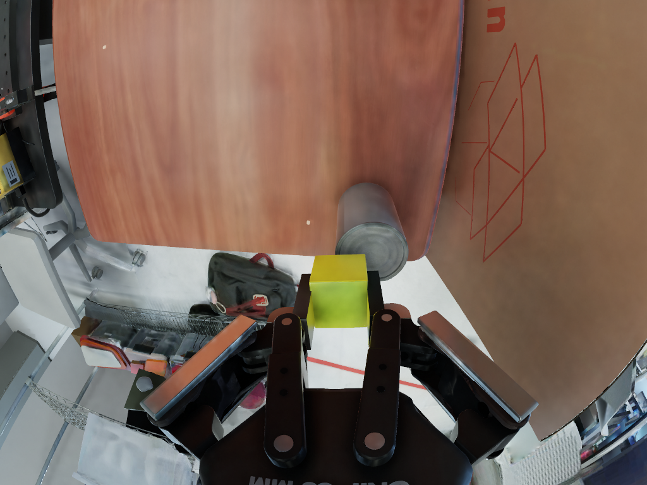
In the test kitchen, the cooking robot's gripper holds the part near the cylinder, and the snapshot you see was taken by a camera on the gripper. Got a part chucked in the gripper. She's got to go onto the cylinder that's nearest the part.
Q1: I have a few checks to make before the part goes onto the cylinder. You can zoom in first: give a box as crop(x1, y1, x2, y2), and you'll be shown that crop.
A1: crop(230, 150, 460, 380)
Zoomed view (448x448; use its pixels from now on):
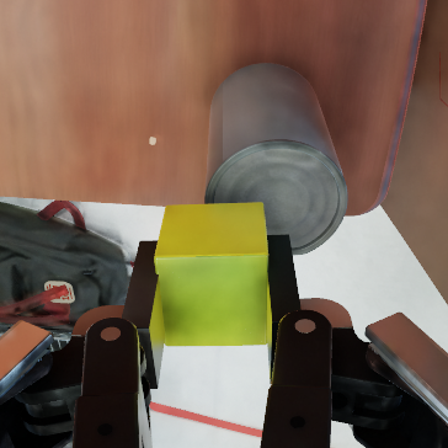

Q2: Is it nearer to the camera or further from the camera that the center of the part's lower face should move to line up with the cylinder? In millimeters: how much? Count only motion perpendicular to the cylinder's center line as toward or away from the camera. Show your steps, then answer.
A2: Leading end at (216, 246), cylinder at (276, 203)
Gap along the axis ≈ 5.2 mm
Pushed straight on, it lands at (216, 236)
Its miss has a component of 30.1 px further from the camera
Scale that way ≈ 2.67 px/mm
Offset = 30.1 / 2.67 = 11.3 mm
Answer: Nearer, 11.3 mm

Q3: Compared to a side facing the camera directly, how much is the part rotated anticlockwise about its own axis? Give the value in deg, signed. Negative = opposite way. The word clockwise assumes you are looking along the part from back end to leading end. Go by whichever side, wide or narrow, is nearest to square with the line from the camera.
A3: 5

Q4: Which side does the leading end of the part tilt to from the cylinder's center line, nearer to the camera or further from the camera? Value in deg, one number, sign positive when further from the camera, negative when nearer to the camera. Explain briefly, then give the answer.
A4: If it were straight, the part would be seen about 38° from end-on
It's seen about 32° from end-on
Its back end leans 38 - 32 = 6° nearer to the camera, so its leading end points further from the camera
Answer: 6

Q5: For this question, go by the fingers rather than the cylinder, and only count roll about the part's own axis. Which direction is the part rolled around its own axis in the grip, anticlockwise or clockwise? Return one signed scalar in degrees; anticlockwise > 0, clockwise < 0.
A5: 0

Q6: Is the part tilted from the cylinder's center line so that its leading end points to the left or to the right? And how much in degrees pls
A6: 0°

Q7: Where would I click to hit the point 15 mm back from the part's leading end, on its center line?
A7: (215, 274)

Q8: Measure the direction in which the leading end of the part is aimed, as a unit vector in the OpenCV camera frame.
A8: [0.08, -0.43, 0.90]

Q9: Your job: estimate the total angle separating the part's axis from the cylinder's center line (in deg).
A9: 7°
